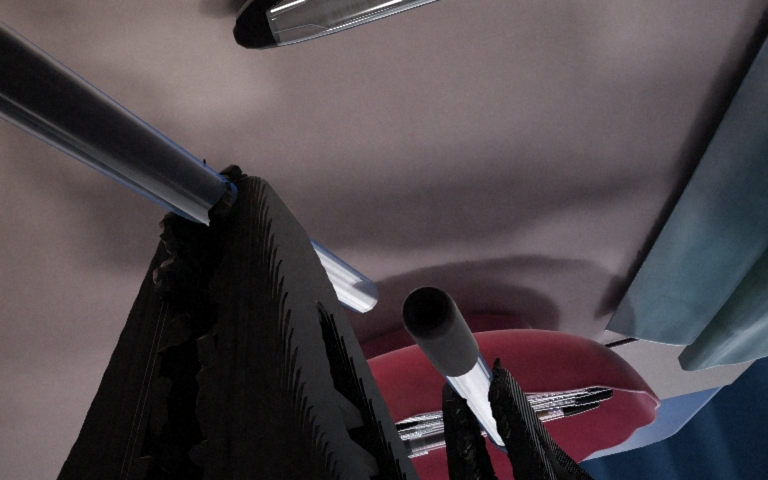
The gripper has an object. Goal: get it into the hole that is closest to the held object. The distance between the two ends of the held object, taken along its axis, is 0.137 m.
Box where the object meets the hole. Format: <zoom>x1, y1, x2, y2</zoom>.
<zoom>290, 200, 490, 400</zoom>
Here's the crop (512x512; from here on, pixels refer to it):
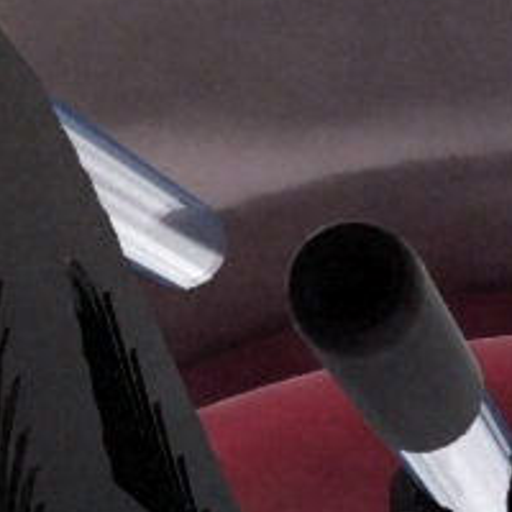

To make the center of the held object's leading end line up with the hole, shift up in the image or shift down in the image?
Up

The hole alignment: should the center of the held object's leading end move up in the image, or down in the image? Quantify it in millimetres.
Up, 1 mm

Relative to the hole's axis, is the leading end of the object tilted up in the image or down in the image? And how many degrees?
Up, 11°

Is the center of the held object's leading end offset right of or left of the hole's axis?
Left

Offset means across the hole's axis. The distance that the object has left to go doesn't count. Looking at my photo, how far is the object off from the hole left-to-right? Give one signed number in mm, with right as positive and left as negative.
-8 mm
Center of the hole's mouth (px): (348, 279)
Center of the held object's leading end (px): (183, 243)
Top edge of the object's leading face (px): (181, 199)
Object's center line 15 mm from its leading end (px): (111, 198)
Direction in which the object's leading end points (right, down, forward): [0.25, 0.23, 0.94]
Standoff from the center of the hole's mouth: 12 mm
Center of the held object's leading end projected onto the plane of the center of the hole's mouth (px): (234, 307)
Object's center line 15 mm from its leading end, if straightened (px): (107, 148)
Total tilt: 11°
